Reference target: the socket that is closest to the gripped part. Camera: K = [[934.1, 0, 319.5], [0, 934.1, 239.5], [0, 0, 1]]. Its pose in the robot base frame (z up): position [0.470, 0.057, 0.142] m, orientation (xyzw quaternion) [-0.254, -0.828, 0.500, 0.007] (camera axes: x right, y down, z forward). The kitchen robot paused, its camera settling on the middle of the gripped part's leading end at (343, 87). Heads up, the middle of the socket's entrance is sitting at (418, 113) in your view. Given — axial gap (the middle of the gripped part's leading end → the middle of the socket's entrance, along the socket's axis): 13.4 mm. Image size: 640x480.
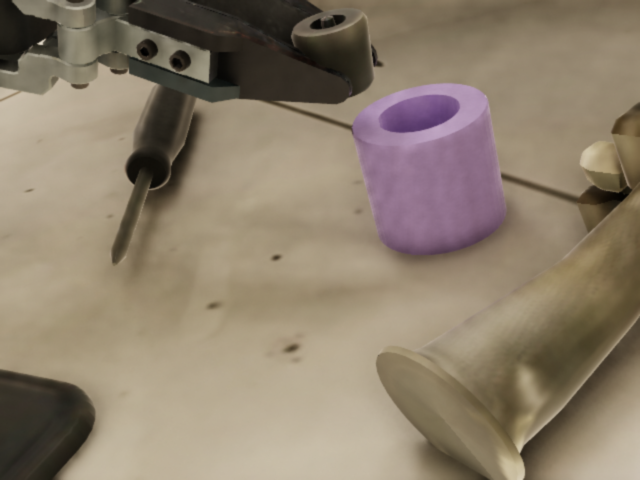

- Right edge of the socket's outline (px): (459, 103)
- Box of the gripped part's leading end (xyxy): [312, 73, 375, 102]
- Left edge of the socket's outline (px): (377, 122)
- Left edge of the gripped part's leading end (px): (312, 95)
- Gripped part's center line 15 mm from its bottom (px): (331, 35)
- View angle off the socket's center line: 66 degrees
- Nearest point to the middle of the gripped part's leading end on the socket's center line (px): (409, 68)
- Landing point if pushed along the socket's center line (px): (354, 131)

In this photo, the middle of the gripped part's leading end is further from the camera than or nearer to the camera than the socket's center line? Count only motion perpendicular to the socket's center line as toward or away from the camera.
Nearer

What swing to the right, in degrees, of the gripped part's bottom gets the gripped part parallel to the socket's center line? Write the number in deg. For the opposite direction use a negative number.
0

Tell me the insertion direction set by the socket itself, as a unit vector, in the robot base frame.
[0.00, 0.00, -1.00]

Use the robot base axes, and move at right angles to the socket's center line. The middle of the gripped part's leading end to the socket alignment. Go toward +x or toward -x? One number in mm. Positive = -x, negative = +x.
17.5

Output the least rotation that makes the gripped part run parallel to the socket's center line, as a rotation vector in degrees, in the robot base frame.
[0, 0, 0]
